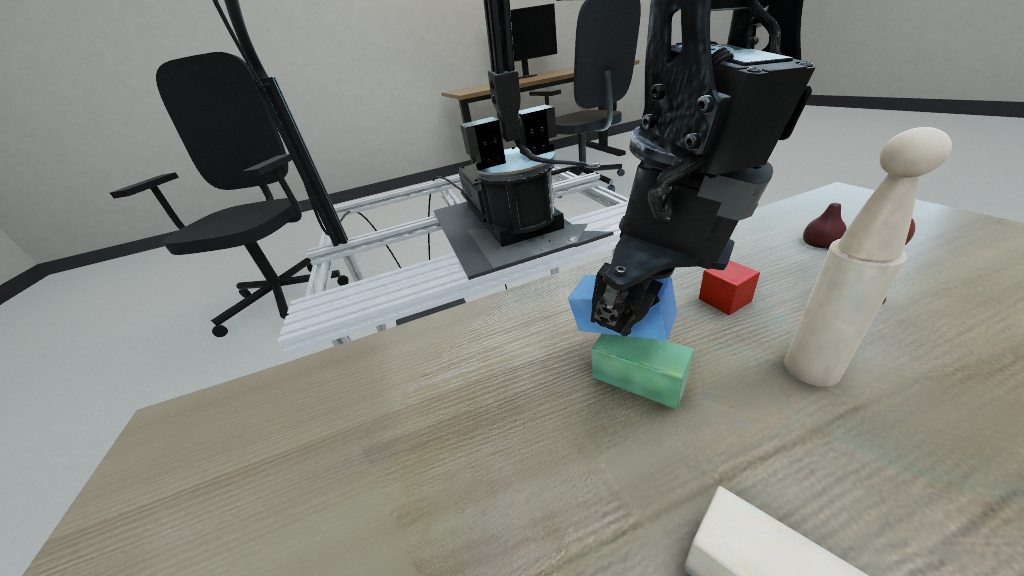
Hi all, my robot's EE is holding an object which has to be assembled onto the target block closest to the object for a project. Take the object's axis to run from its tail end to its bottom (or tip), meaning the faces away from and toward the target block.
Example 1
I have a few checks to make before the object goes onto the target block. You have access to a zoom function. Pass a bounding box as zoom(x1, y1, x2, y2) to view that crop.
zoom(510, 230, 740, 460)
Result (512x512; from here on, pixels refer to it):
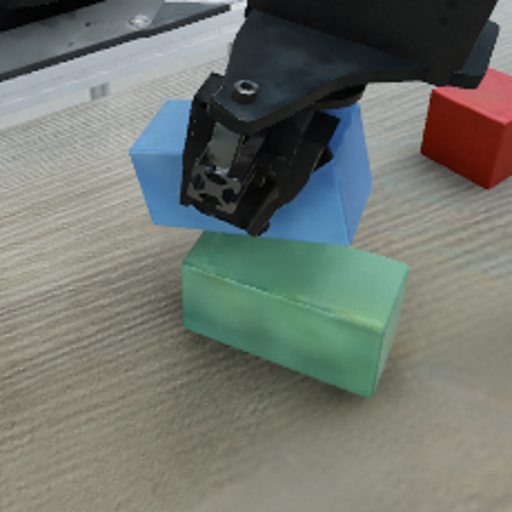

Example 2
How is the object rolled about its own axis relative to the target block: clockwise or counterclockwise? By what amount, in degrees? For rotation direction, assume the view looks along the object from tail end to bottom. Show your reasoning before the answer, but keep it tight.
Across its bottom, its midline runs from (171, 197) to (363, 217)
Matched to the target block, that would run from (171, 196) to (362, 218)
So it's rolled about 1° counterclockwise
So: 1 degree counterclockwise

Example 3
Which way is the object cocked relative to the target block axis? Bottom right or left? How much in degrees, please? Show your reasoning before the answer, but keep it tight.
Bottom at (259, 206)
10 mm back along its center line: (252, 179)
If it were straight, that would be at (260, 180)
The difference has a component of 8.0 px left
At about 3.61 px/mm, that's 8.0 / 3.61 = 2.2 mm
Its tail end leans asin(2.2 / 10) = 13° that way, so its bottom points right
So: 13 degrees right

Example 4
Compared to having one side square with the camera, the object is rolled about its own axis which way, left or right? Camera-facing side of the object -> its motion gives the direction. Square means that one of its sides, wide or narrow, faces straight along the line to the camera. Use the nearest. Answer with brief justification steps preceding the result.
Across its bottom, its midline runs from (171, 197) to (363, 217)
Square to the camera, that would run from (162, 226) to (362, 185)
So it's rolled about 28° left
So: Left

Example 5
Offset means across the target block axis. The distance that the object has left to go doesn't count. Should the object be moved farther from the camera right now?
No

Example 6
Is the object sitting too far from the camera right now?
Yes

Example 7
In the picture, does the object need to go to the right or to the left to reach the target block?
It needs to go to the right.

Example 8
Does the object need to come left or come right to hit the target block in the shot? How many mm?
Right, 10.1 mm
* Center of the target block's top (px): (292, 262)
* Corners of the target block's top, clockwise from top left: (218, 205), (411, 262), (384, 333), (179, 262)
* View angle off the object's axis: 52 degrees
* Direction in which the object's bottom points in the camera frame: [0.35, 0.82, 0.46]
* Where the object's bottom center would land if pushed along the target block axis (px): (257, 241)
